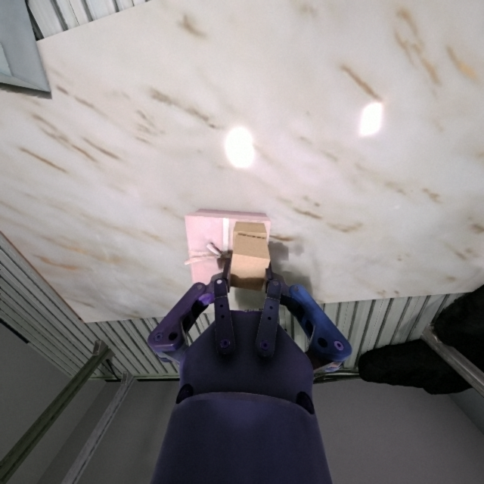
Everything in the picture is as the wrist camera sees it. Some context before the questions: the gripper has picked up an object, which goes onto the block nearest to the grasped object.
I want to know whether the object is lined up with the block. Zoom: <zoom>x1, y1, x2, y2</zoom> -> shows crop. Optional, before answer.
<zoom>190, 190, 290, 290</zoom>
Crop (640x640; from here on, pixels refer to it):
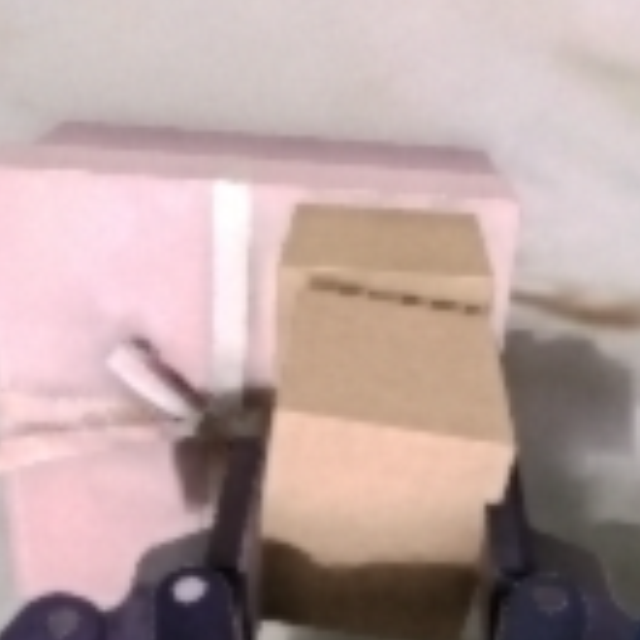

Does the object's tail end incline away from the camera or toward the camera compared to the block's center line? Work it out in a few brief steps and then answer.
Leading end at [377, 395]
30 mm back along its center line: [374, 477]
If it were straight, that would be at [375, 469]
The difference has a component of 8.1 px away from the camera
At about 4.29 px/mm, that's 8.1 / 4.29 = 1.9 mm
Its tail end leans asin(1.9 / 30) = 4° that way, so its leading end points toward the camera
So: Away

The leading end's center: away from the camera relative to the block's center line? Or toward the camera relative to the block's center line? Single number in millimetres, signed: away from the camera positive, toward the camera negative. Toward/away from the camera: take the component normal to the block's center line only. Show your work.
Leading end at [377, 395], block at [378, 379]
Gap along the axis ≈ 6.5 mm
Pushed straight on, it lands at [377, 382]
Its miss has a component of 3.0 px away from the camera
Scale that way ≈ 3.83 px/mm
Offset = 3.0 / 3.83 = 0.8 mm
So: 0.8

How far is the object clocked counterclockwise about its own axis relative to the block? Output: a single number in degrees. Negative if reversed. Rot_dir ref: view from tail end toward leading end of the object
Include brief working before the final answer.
Across its leading end, its midline runs from [285, 381] to [467, 409]
Matched to the block, that would run from [285, 389] to [469, 401]
So it's rolled about 6° clockwise
So: -6

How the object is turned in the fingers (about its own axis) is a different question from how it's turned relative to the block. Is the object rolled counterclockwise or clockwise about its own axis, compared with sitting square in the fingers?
Clockwise

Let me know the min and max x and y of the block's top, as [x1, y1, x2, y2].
[270, 265, 498, 482]

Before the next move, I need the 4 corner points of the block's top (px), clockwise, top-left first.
[275, 265], [498, 279], [471, 482], [270, 468]

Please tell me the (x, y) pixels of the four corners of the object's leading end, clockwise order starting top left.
[299, 285], [492, 315], [446, 493], [273, 467]

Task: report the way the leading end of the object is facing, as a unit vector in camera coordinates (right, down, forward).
[0.06, -0.48, 0.88]
